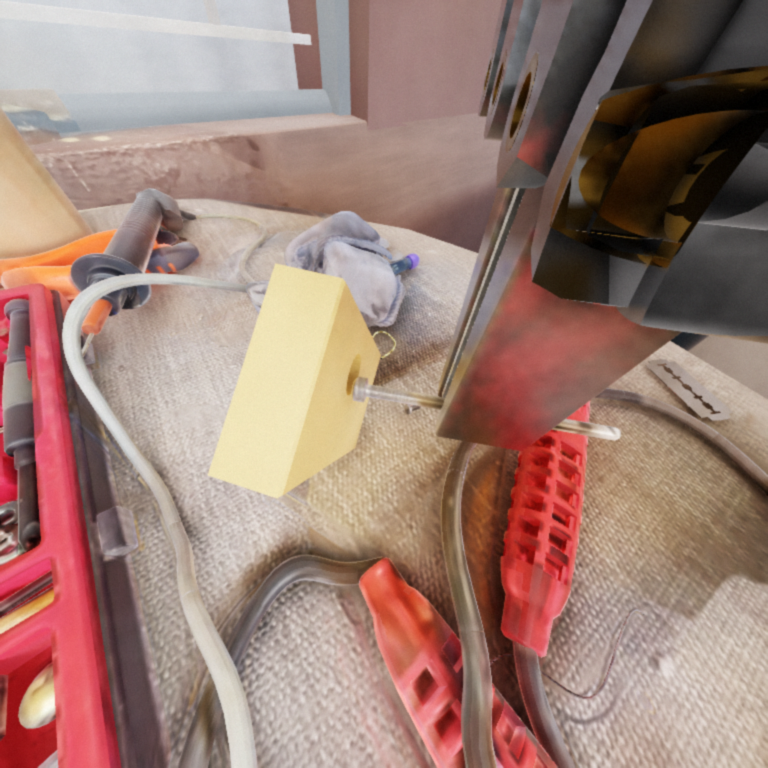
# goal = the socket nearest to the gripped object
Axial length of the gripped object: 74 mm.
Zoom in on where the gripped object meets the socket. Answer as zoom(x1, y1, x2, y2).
zoom(280, 290, 440, 450)
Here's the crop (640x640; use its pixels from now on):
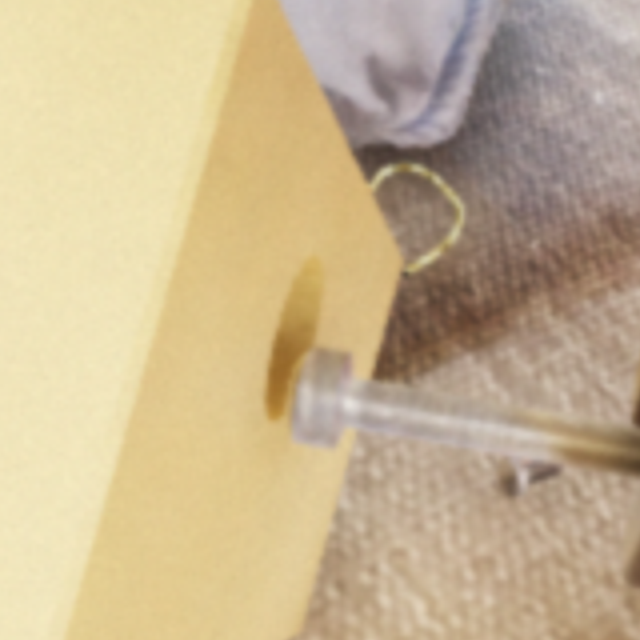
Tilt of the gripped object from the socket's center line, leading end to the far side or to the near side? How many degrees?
Near side, 3°
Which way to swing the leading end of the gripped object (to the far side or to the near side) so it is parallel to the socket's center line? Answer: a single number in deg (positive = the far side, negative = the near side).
+3
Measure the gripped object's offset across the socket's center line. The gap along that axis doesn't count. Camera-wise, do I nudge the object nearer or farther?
farther
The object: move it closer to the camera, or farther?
Farther
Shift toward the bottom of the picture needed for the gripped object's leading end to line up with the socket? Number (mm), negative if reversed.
-4
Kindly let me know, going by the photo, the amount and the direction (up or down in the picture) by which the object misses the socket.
Down, 4 mm
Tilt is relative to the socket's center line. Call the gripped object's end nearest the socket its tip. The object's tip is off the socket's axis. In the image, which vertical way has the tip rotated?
Down
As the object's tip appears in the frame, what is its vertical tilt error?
Tip tilted down
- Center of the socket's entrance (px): [295, 338]
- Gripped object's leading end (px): [292, 392]
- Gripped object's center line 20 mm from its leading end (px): [568, 440]
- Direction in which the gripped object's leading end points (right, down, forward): [-0.98, -0.17, 0.06]
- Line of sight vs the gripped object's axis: 80°
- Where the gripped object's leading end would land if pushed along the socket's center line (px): [273, 387]
